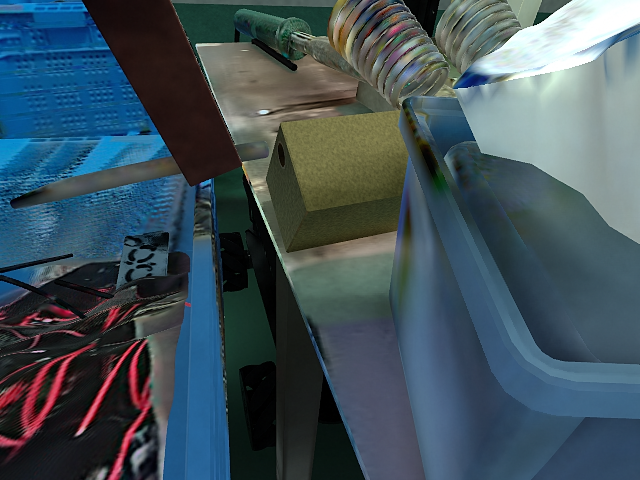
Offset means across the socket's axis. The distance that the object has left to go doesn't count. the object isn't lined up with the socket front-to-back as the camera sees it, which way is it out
forward, toward the camera
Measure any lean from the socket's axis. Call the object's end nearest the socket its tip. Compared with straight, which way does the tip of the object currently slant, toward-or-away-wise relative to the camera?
Toward the camera
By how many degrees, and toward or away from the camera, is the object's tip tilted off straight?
3 degrees, toward the camera.
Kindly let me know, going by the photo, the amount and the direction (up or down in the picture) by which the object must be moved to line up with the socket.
Down, 3.0 mm
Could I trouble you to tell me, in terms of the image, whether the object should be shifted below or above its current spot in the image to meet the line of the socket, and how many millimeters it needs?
Below, 3.0 mm
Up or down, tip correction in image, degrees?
Down 4°
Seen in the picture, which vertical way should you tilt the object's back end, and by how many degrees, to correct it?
Up, 4°
